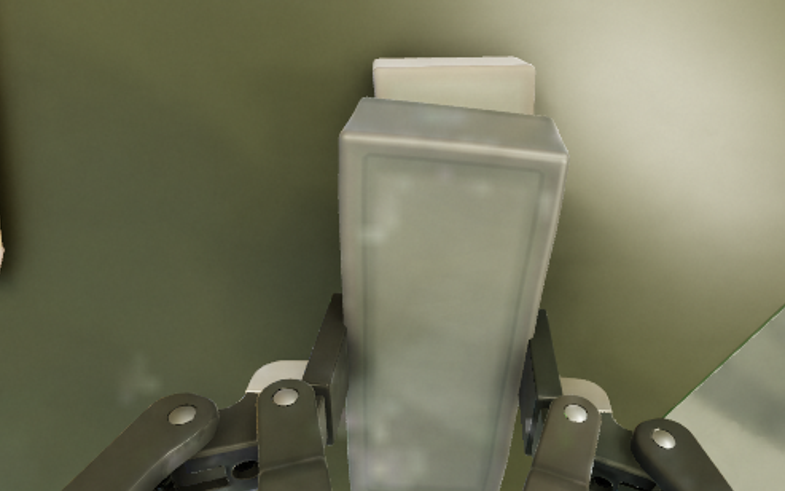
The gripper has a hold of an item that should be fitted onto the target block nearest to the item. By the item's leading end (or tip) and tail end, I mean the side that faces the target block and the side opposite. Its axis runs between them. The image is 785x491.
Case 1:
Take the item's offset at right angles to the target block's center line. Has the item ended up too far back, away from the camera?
Yes
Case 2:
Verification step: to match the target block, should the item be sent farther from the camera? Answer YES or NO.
NO
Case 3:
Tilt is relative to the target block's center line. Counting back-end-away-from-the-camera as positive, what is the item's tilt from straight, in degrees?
5 degrees
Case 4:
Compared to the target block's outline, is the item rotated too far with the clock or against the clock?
with
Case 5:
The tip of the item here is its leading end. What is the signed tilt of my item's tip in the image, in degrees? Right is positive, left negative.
9°
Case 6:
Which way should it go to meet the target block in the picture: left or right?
Right
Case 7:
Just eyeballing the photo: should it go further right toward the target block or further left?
It should go further right.
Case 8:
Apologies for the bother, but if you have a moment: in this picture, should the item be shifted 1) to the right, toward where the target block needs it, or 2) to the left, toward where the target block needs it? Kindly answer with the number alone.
1
